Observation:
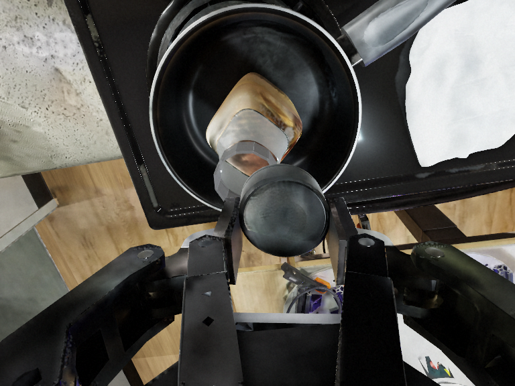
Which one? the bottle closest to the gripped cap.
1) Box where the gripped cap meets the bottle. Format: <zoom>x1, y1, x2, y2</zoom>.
<zoom>170, 70, 380, 280</zoom>
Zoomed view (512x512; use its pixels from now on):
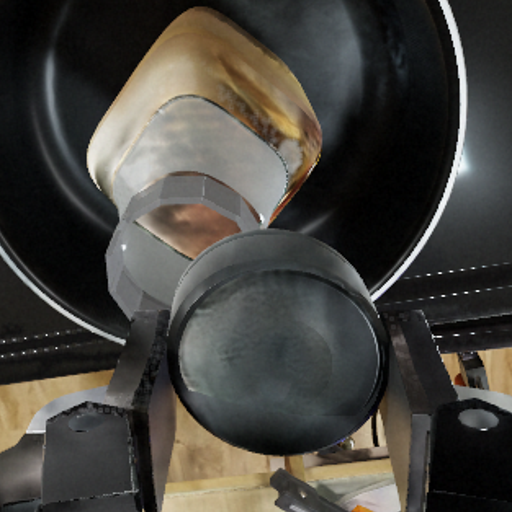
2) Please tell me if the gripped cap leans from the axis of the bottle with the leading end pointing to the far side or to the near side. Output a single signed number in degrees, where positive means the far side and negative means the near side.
4
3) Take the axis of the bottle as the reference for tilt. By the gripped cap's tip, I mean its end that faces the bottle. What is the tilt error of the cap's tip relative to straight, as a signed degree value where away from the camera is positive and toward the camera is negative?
+4°
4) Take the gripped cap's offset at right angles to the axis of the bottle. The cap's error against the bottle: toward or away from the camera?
Away
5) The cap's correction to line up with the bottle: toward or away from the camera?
Toward
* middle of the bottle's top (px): (184, 272)
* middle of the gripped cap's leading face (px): (272, 322)
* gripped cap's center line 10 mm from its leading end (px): (274, 343)
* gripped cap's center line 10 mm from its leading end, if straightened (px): (275, 346)
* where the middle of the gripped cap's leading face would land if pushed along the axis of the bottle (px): (268, 284)
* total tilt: 4 degrees
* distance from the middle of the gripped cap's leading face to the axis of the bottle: 18.5 mm
